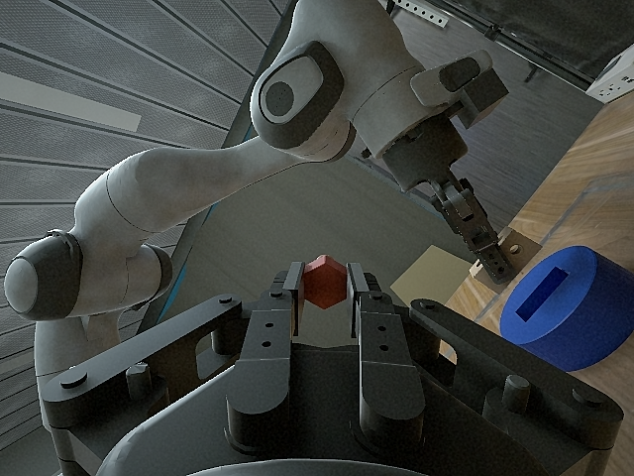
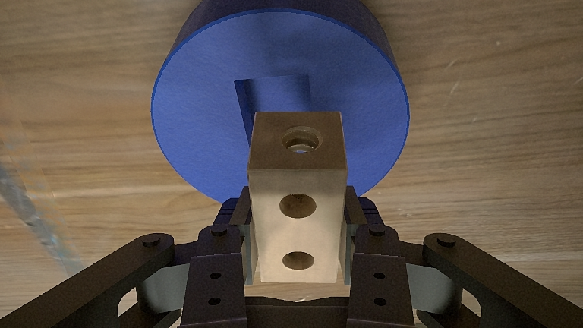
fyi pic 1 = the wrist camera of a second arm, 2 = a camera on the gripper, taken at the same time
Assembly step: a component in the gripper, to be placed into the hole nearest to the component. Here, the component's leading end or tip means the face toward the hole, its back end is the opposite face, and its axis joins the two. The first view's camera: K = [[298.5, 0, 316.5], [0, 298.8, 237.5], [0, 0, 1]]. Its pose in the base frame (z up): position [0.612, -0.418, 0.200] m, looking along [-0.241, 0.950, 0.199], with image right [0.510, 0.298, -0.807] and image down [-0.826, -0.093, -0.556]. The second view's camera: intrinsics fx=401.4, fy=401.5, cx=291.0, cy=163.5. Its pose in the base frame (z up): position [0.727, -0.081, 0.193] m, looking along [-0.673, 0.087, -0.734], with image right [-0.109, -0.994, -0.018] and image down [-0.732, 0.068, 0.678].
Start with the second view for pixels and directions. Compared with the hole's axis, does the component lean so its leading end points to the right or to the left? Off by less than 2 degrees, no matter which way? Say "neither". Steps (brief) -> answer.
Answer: Leading end at (298, 174)
30 mm back along its center line: (297, 235)
If it were straight, that would be at (298, 235)
The difference has a component of 0.1 px to the left
At about 2.95 px/mm, that's 0.1 / 2.95 = 0.0 mm
Its back end leans asin(0.0 / 30) = 0° that way
Final answer: neither

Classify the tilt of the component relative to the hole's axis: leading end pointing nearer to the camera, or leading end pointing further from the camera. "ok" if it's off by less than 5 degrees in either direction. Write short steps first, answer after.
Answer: If it were straight, the component would be seen about 44° from end-on
It's seen about 44° from end-on
Its back end leans 44 - 44 = 0°
Final answer: ok

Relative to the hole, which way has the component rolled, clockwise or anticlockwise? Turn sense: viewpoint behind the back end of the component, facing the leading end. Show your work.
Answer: Across its leading end, its midline runs from (261, 174) to (335, 174)
Matched to the hole, that would run from (261, 176) to (336, 171)
So it's rolled about 5° clockwise
Final answer: Clockwise

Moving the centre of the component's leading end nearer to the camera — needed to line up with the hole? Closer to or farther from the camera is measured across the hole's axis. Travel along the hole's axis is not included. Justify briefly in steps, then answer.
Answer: The second view: leading end at (298, 174), hole at (280, 135)
The first view: leading end at (516, 267), hole at (540, 293)
Let g be the gap along the axis, d the offset away from the second view's camera, and s the offset to the right in the second view
s ≈ 8.5 mm
In the second view it looks 14.8 mm out along the axis: 0.63 g + 0.78 d - 0.03 s = 14.8
In the first view it looks 29.8 mm out along the axis: 0.91 g + 0.06 d - 0.4 s = 29.8
Solving: g = 37.2 mm, d = -10.7 mm
Final answer: No
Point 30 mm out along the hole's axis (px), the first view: (513, 276)
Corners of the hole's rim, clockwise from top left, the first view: (555, 266), (570, 272), (525, 322), (515, 312)
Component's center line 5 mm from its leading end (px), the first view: (511, 265)
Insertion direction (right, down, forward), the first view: [0.81, 0.56, -0.20]
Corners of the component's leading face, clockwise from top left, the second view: (255, 110), (341, 110), (332, 223), (265, 222)
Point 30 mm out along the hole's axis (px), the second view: (277, 179)
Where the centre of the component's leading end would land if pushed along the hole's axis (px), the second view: (298, 118)
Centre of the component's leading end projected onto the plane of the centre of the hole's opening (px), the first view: (551, 289)
